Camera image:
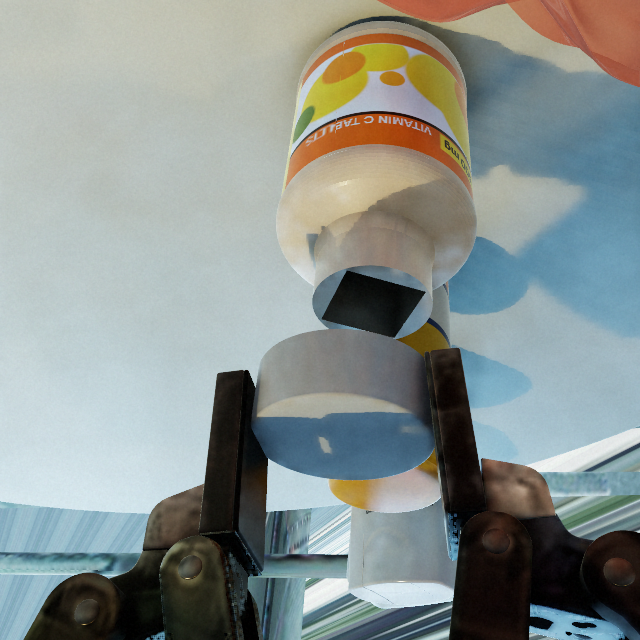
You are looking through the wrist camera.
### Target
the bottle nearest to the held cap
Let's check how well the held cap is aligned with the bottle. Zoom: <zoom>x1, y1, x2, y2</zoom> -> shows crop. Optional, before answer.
<zoom>110, 160, 490, 540</zoom>
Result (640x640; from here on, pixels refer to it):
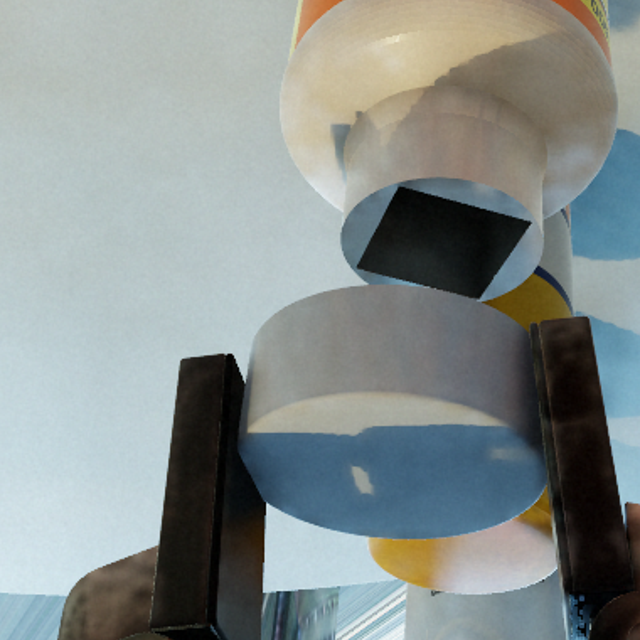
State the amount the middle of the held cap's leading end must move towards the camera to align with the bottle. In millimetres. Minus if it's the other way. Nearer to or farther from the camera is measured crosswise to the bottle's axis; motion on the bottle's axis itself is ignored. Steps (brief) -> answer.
Leading end at [396, 370], bottle at [440, 246]
Gap along the axis ≈ 28.7 mm
Pushed straight on, it lands at [407, 208]
Its miss has a component of 35.7 px towards the camera
Scale that way ≈ 4.28 px/mm
Offset = 35.7 / 4.28 = 8.3 mm
=> -8.3
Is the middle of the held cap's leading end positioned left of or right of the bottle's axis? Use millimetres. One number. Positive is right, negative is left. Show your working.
Leading end at [396, 370], bottle at [440, 246]
Gap along the axis ≈ 28.7 mm
Pushed straight on, it lands at [407, 208]
Its miss has a component of 35.3 px left
Scale that way ≈ 6.64 px/mm
Offset = 35.3 / 6.64 = 5.3 mm
=> -5.3
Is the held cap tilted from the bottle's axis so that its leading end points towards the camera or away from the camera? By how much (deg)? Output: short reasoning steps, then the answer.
Leading end at [396, 370]
10 mm back along its center line: [392, 437]
If it were straight, that would be at [392, 435]
The difference has a component of 1.1 px away from the camera
At about 3.95 px/mm, that's 1.1 / 3.95 = 0.3 mm
Its rear end leans asin(0.3 / 10) = 2° that way, so its leading end points towards the camera
=> Towards, 2°
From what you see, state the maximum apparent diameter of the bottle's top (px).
202 px
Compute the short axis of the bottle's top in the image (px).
127 px
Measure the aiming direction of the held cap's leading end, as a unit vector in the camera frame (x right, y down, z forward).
[0.07, -0.80, 0.59]
